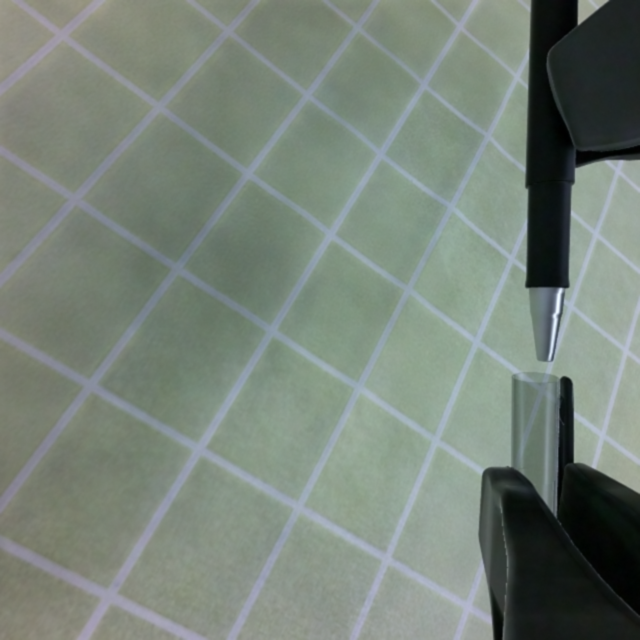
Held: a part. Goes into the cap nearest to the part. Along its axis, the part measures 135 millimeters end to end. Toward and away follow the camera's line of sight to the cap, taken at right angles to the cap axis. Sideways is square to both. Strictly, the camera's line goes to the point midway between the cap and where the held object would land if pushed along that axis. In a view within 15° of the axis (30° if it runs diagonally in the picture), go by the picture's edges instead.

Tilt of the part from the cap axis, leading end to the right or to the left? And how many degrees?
0°
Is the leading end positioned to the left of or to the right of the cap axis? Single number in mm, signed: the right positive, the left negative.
2
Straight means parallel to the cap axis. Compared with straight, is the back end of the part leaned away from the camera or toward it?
Away from the camera
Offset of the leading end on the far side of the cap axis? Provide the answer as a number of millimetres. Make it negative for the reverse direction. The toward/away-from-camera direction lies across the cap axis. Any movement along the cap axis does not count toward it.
-4
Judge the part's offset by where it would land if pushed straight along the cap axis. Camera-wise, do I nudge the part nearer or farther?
farther
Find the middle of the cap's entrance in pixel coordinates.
(535, 377)
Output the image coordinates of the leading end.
(544, 361)
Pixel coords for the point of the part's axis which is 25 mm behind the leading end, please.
(548, 242)
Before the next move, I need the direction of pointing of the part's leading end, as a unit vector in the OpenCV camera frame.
[-0.01, 1.00, 0.03]
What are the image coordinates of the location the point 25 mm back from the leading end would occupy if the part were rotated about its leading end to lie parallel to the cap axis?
(547, 241)
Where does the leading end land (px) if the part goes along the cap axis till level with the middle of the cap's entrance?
(544, 382)
